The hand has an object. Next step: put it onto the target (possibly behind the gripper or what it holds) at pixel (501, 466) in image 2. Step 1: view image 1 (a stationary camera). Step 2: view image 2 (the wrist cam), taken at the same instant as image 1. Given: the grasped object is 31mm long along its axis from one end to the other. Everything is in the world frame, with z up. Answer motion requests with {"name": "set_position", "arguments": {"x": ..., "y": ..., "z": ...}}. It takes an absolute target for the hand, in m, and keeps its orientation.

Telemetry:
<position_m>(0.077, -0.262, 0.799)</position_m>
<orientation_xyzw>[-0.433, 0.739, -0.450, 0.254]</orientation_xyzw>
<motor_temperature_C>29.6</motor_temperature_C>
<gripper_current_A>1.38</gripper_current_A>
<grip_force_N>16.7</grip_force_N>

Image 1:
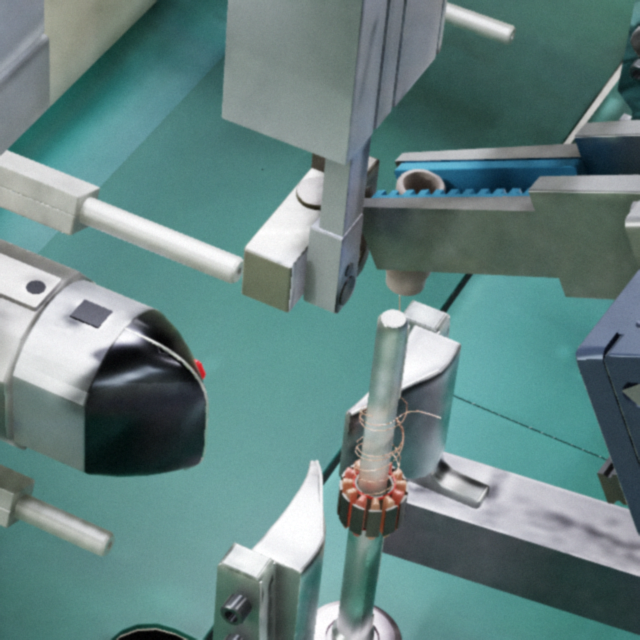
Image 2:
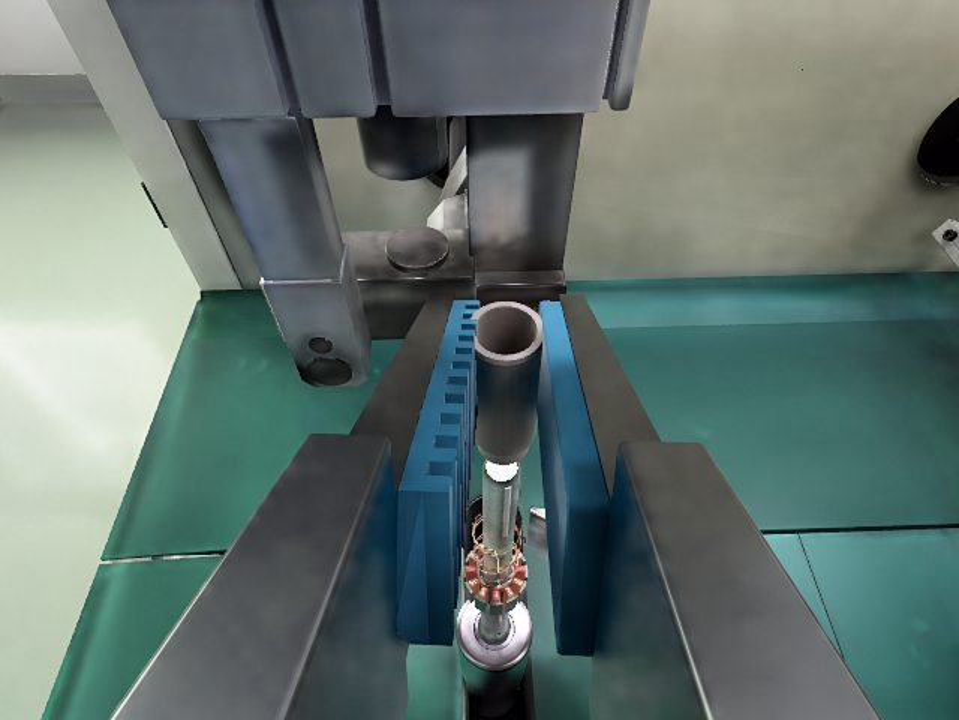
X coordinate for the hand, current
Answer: 0.077 m
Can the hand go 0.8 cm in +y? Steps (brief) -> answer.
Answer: Now at (0.077, -0.262, 0.799)
Move by (0.000, 0.008, 0.000)
x: 0.077 + 0.000 = 0.077
y: -0.262 + 0.008 = -0.254
z: 0.799 + 0.000 = 0.799
=> {"name": "set_position", "arguments": {"x": 0.077, "y": -0.254, "z": 0.799}}
